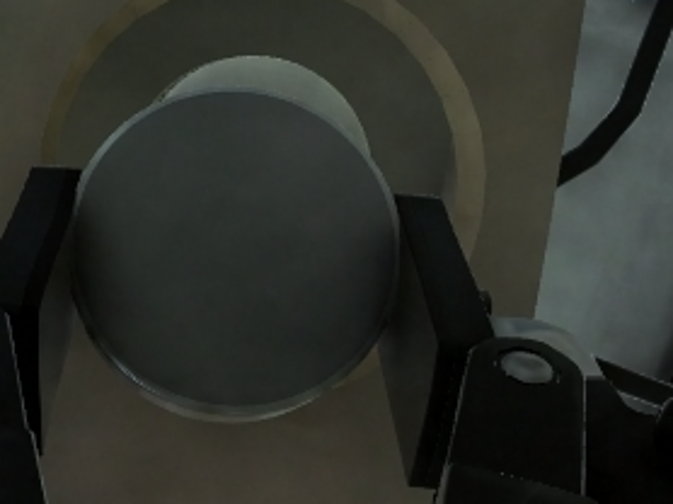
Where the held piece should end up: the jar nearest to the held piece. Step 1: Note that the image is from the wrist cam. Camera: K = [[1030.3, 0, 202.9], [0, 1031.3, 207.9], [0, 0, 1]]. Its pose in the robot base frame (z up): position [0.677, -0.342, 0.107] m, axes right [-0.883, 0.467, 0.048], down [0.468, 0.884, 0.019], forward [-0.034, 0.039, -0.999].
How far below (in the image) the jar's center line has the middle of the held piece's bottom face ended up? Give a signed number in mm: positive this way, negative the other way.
13
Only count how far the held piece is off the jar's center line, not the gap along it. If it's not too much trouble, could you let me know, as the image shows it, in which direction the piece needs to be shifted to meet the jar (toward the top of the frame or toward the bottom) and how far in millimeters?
Toward the top of the frame, 13 mm
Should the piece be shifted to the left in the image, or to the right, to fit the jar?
It should be shifted to the right.
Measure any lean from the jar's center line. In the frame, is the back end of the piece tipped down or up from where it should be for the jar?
up
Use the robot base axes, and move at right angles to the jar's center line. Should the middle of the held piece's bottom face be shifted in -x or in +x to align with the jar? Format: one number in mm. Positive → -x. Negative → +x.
12
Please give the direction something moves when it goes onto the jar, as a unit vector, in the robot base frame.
[0.00, 0.00, -1.00]
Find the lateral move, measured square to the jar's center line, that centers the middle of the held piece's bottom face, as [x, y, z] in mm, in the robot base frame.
[-11.5, -8.7, 0.0]
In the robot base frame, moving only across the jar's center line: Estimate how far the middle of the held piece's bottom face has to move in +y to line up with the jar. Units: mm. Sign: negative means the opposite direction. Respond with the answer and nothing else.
-9
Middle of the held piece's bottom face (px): [228, 264]
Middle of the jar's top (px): [255, 174]
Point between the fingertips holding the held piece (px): [231, 234]
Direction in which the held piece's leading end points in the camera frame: [-0.05, 0.27, 0.96]
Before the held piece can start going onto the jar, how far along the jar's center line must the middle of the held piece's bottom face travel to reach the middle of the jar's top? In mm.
Unclear when looking along the axis: about 14 to 32 mm. A look from the side would help.
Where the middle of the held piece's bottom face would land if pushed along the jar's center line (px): [218, 254]
